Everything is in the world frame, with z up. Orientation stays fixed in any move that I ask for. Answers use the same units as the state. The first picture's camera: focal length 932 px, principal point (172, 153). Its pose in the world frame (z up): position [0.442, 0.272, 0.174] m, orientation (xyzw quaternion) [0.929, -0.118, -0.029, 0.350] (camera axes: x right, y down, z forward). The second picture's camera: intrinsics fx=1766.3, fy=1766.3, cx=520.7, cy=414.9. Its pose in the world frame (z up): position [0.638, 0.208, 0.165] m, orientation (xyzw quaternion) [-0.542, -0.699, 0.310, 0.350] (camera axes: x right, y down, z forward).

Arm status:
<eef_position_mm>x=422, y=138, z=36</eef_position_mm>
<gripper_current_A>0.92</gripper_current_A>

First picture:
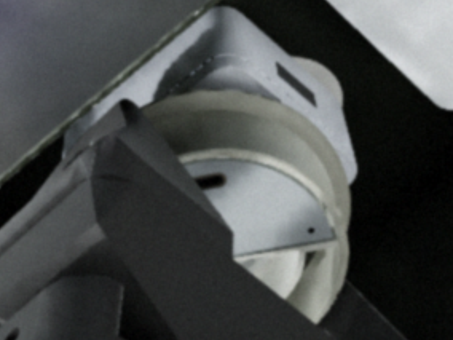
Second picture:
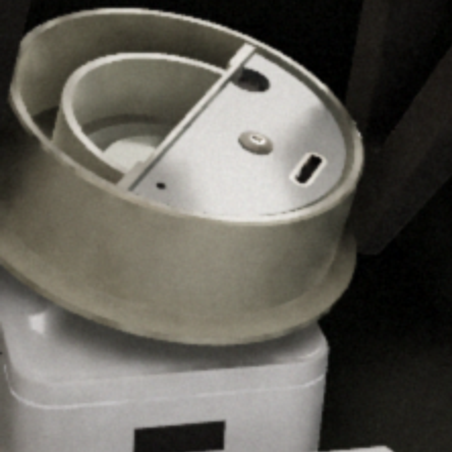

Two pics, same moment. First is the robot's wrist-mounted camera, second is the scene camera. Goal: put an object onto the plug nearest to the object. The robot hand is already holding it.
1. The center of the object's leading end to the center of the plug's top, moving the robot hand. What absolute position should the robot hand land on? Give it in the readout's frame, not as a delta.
x=421, y=135, z=26
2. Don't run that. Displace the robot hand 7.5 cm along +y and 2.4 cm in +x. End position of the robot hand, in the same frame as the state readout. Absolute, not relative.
x=446, y=213, z=36
